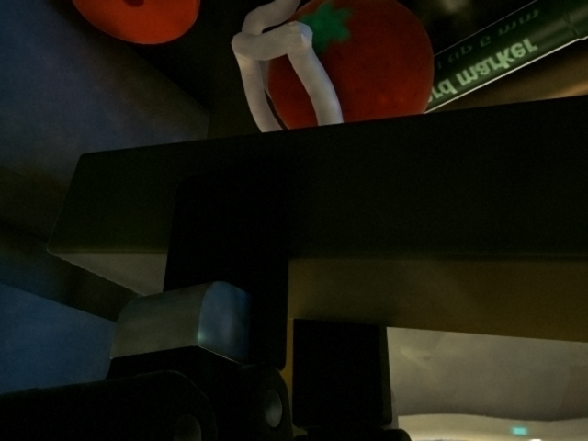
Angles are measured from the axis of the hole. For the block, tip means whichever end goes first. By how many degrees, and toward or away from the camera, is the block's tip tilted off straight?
2 degrees, away from the camera.
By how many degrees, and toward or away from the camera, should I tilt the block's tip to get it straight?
2 degrees, toward the camera.
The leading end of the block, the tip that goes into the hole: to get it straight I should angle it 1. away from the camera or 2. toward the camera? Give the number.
2
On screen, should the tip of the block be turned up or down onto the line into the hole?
down
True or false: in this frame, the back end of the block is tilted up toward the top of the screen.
False
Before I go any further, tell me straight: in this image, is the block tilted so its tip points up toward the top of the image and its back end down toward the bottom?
Yes
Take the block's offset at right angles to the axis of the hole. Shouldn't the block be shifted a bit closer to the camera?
Yes
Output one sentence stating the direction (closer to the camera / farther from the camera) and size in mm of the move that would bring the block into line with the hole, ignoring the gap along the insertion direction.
Move it 5.2 mm closer to the camera.
